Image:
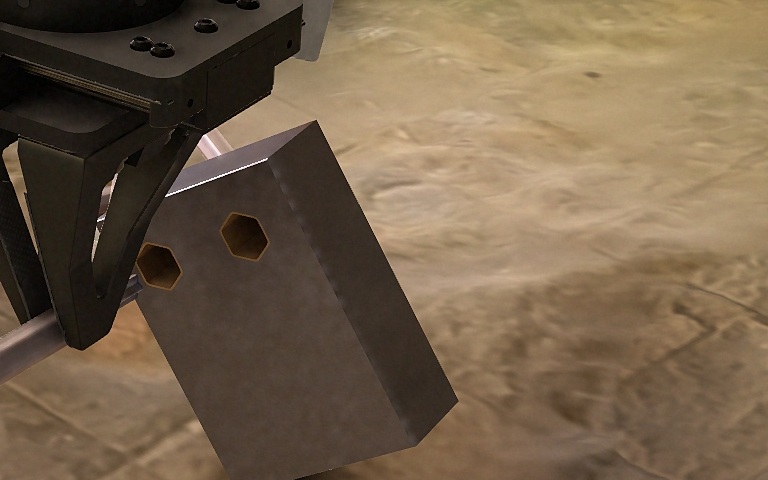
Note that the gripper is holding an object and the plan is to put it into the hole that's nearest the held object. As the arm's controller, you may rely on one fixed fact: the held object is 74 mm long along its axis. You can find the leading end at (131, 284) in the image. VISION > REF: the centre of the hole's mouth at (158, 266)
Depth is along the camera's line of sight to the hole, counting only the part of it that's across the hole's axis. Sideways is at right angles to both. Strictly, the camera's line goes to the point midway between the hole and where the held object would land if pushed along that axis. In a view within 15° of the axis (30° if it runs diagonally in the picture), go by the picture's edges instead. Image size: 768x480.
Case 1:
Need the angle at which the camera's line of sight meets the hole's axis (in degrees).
42

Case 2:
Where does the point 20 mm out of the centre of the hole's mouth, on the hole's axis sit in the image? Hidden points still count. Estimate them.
(121, 296)

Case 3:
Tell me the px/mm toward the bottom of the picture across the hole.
3.5

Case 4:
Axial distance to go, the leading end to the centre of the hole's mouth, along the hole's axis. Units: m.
0.0216 m

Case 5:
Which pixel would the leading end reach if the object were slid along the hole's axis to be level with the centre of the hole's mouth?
(172, 251)

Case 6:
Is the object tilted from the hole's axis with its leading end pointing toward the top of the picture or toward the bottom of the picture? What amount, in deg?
5 degrees down

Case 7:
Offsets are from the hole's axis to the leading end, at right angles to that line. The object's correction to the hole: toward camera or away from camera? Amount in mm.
Away from camera, 7.7 mm.

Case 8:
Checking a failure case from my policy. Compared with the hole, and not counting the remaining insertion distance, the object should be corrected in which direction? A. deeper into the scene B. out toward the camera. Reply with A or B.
A
